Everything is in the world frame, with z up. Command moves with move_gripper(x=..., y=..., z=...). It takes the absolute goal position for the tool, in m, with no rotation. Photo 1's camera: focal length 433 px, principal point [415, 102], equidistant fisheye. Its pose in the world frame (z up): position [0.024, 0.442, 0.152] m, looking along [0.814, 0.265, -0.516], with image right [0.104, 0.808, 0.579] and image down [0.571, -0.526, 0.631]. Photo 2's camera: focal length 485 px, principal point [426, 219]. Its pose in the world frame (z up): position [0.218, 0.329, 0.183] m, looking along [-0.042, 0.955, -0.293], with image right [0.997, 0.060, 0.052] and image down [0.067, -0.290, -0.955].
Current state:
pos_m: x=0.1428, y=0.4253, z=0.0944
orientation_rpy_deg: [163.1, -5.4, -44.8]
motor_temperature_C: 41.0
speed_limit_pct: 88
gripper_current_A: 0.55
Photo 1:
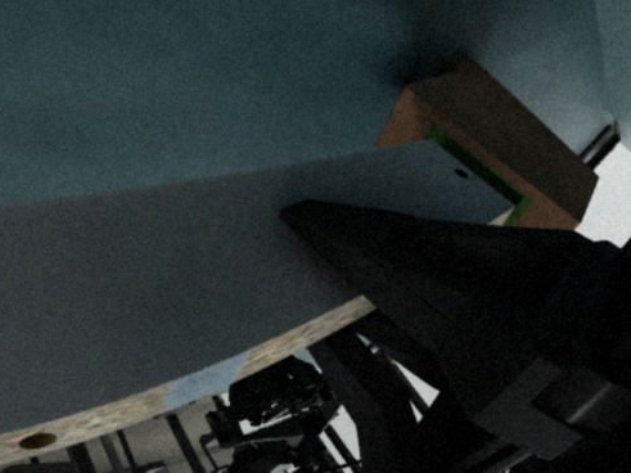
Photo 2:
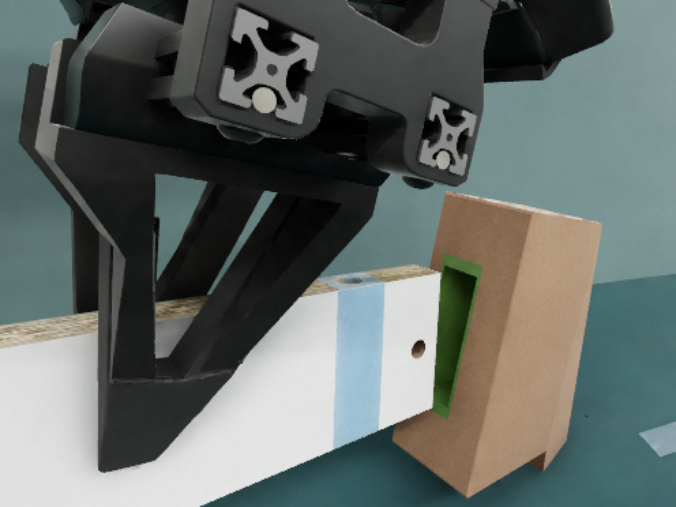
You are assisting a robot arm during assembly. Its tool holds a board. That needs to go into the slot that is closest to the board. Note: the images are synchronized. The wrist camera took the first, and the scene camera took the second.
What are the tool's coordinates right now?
x=0.1428, y=0.4253, z=0.0944

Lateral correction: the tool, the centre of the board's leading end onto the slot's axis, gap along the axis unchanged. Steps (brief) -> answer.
Now at x=0.1428, y=0.4253, z=0.0944
Move by x=0.0008, y=-0.0010, z=-0.0011
x: 0.1428 + 0.0008 = 0.1436
y: 0.4253 - 0.0010 = 0.4243
z: 0.0944 - 0.0011 = 0.0933
Answer: move_gripper(x=0.1436, y=0.4243, z=0.0933)
